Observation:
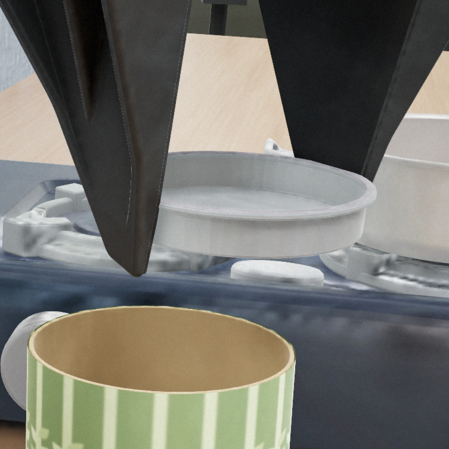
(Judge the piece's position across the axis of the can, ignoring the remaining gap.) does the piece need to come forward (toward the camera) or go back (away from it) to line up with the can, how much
forward, 11 mm
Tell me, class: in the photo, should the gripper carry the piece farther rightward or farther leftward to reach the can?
It should carry it farther leftward.
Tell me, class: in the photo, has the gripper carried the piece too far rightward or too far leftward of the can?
It has carried it too far rightward.
